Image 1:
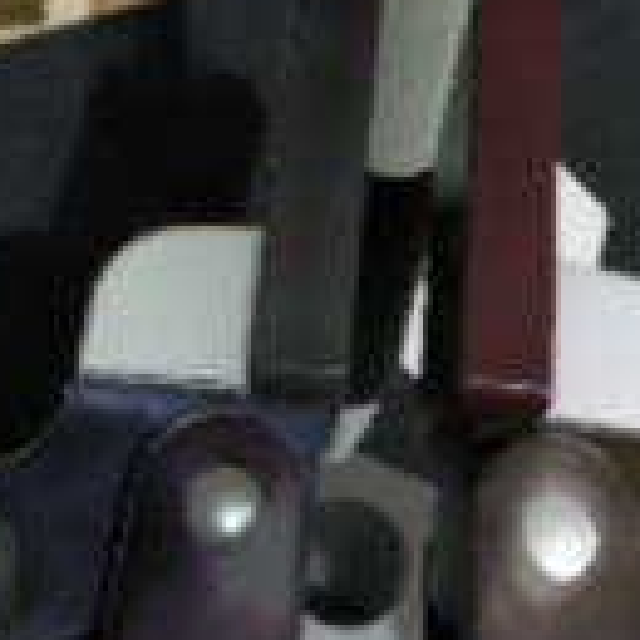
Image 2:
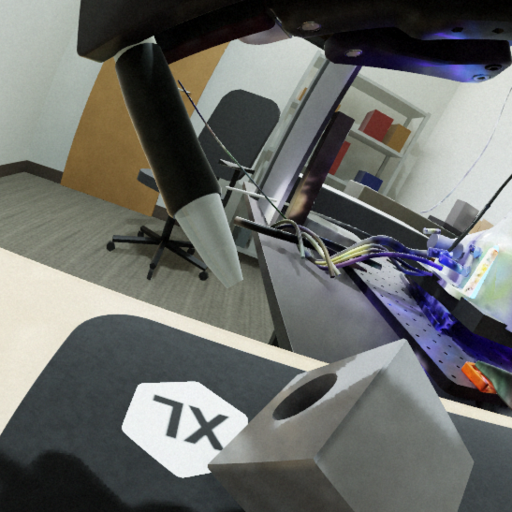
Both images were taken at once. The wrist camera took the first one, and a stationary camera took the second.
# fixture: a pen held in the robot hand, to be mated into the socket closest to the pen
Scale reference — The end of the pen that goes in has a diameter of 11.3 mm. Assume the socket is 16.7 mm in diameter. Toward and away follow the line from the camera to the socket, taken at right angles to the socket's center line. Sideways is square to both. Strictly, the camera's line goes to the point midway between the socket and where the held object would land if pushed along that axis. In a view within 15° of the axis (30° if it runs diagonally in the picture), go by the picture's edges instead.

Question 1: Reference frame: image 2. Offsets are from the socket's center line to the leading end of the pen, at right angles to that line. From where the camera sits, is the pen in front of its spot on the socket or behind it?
in front
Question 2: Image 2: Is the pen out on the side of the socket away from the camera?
No
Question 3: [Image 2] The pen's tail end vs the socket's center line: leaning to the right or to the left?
Right
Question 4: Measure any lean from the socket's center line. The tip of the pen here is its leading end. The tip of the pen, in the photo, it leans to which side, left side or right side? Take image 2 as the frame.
left
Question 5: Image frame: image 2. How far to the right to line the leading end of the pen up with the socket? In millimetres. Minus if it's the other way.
0
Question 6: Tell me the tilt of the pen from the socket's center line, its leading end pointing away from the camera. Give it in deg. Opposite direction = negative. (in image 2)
3
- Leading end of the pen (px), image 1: (334, 445)
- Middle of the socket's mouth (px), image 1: (345, 560)
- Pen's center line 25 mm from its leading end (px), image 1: (357, 321)
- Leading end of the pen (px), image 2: (234, 284)
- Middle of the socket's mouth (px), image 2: (304, 395)
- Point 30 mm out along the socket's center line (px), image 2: (227, 276)
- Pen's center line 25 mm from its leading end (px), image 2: (181, 171)
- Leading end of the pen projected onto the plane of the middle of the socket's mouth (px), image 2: (310, 400)
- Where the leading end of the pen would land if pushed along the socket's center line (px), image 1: (309, 579)
